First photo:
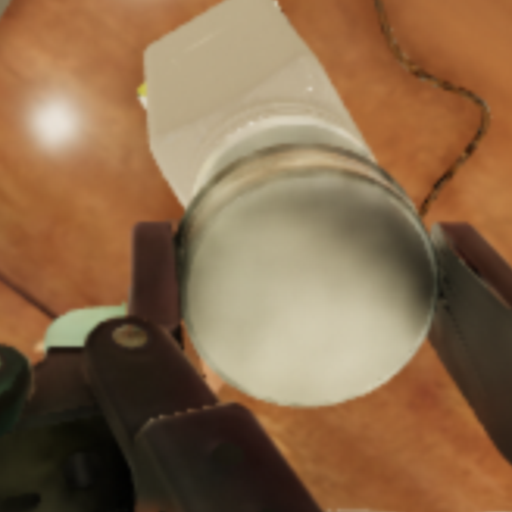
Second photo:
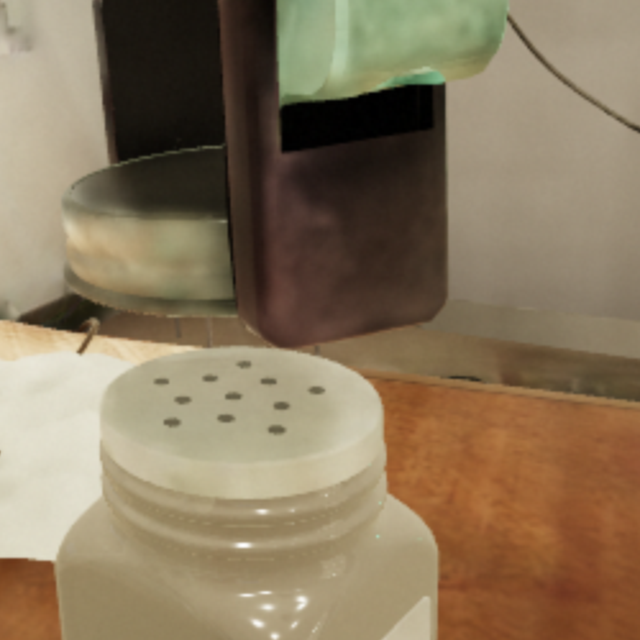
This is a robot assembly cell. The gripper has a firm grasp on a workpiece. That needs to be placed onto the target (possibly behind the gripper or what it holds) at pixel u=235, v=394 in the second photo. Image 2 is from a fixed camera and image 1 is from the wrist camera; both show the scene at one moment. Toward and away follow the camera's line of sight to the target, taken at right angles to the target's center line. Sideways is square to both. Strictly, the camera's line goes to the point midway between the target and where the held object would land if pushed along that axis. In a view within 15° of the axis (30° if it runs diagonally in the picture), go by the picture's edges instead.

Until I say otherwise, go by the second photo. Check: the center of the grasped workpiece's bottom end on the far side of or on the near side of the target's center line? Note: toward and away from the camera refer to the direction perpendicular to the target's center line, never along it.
Near side

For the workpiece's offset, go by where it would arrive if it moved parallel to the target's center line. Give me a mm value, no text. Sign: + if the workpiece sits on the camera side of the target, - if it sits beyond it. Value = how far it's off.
3.1

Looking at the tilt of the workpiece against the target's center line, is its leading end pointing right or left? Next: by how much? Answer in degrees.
2 deg right

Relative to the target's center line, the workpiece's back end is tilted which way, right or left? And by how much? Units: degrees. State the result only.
2 deg left
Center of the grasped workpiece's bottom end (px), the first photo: [297, 262]
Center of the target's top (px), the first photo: [291, 216]
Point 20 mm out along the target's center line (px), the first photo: [312, 265]
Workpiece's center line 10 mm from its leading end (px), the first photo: [308, 289]
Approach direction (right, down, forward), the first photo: [0.00, -0.26, 0.97]
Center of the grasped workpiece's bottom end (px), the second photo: [229, 257]
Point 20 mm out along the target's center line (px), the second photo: [230, 259]
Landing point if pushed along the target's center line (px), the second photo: [235, 404]
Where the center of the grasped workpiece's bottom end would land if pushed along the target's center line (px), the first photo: [277, 211]
